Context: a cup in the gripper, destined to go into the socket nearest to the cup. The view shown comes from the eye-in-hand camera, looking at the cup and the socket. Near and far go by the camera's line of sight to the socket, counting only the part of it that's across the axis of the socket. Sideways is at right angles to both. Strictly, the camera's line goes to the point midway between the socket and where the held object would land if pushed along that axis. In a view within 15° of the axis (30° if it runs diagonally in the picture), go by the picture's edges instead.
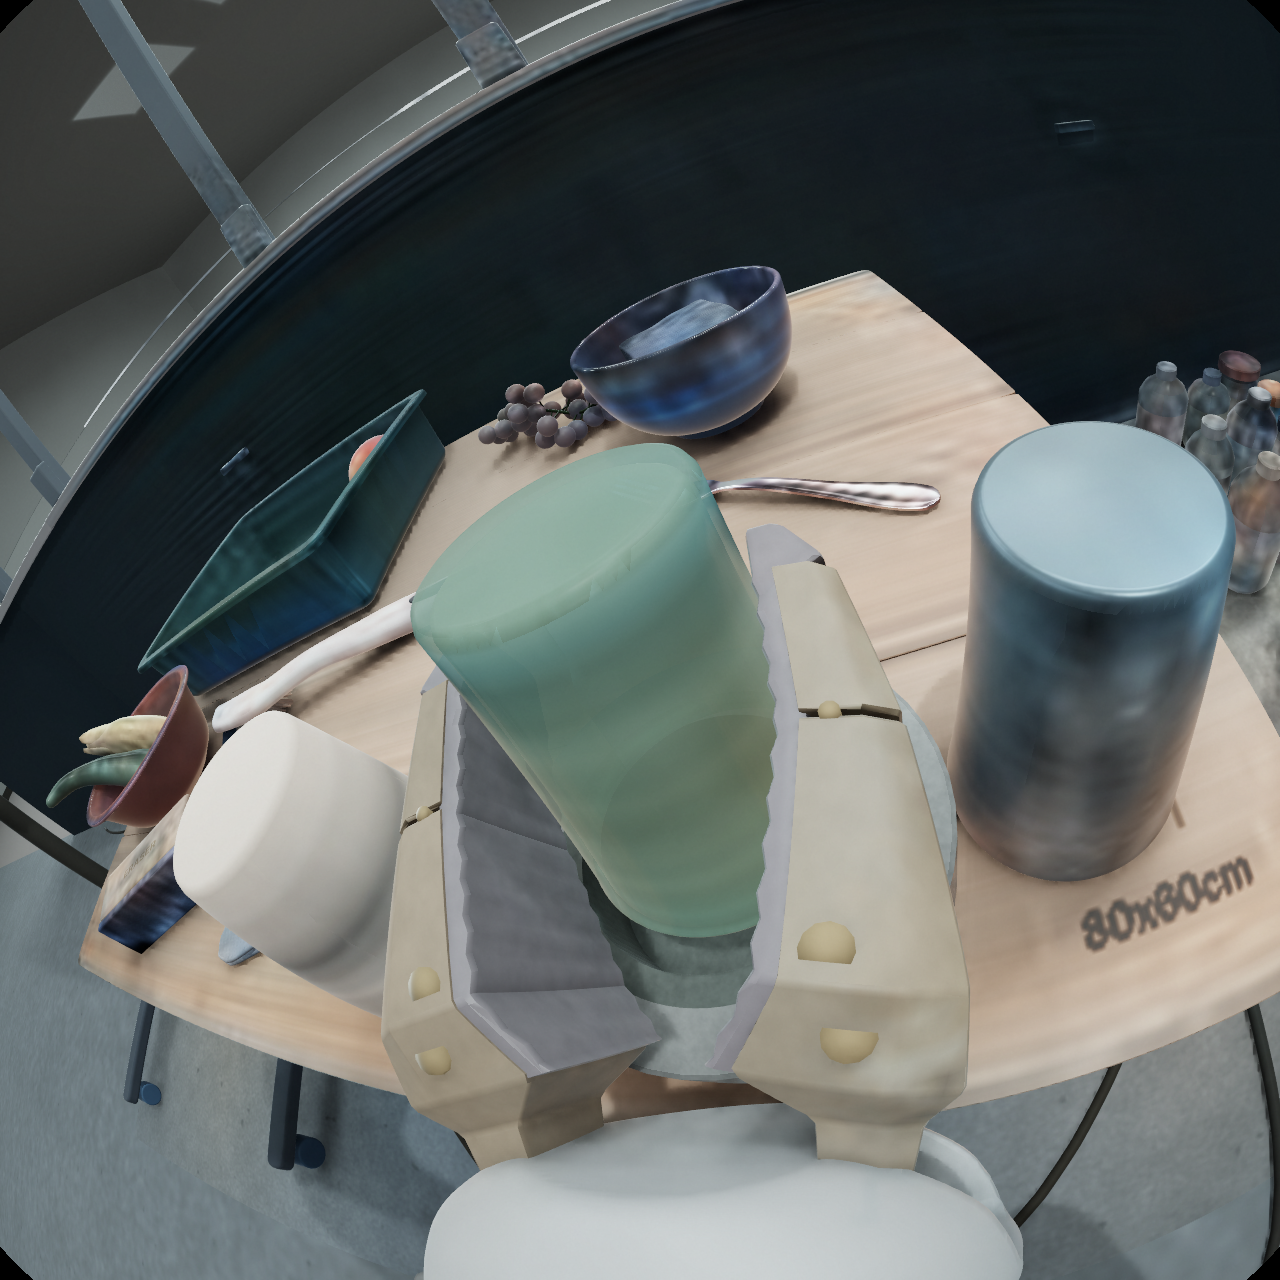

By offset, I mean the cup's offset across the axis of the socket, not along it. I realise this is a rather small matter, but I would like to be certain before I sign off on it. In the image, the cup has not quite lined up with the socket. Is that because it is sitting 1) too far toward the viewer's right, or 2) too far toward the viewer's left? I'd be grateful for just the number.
1
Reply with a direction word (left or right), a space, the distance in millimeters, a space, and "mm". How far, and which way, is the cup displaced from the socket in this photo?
right 6.4 mm
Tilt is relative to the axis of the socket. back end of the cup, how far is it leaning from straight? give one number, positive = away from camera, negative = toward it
+6.3°
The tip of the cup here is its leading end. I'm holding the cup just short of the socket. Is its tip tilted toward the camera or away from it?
Toward the camera.
